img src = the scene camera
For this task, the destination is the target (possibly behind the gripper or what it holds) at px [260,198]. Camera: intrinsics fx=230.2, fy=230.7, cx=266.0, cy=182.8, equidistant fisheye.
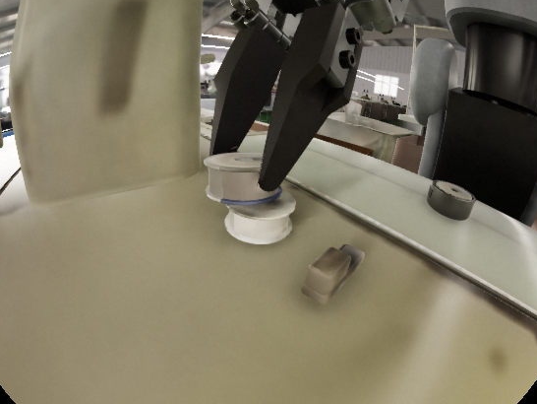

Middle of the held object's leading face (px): (243, 190)
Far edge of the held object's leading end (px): (245, 179)
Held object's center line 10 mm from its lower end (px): (243, 161)
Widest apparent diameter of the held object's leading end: 76 px
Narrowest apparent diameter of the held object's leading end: 26 px
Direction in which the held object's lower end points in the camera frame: [-0.03, 0.95, 0.30]
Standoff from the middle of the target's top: 4 mm
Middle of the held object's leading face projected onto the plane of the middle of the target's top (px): (243, 202)
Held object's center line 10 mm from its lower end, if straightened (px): (245, 162)
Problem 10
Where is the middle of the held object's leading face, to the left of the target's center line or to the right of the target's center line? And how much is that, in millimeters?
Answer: 6 mm left
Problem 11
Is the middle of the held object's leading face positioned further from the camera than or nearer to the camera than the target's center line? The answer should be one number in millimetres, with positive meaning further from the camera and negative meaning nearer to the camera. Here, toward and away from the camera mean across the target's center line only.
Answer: -3
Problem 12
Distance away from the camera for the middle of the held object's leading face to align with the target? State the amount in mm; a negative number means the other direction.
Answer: +3
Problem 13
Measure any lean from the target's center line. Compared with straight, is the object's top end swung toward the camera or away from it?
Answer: The top end is swung away from the camera.
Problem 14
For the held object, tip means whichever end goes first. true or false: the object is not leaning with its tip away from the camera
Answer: true
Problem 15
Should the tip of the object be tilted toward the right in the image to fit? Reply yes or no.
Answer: no
